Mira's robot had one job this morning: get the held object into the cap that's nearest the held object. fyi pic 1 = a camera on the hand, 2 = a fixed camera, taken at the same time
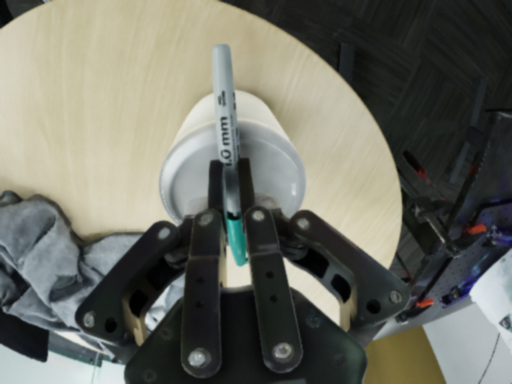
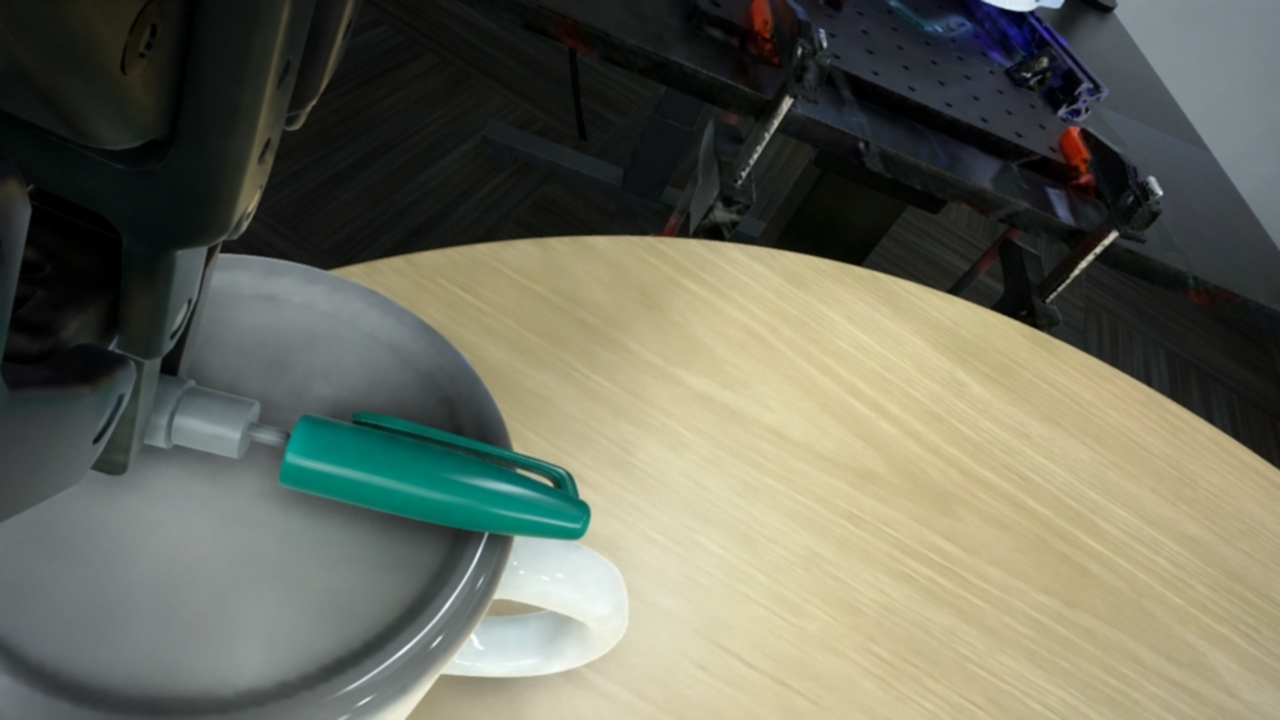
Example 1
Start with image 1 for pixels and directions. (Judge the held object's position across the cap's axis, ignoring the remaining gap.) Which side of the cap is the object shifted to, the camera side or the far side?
The camera side, 1.8 mm.
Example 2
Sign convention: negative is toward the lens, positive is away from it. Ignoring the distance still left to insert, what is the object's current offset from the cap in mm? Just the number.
-1.8
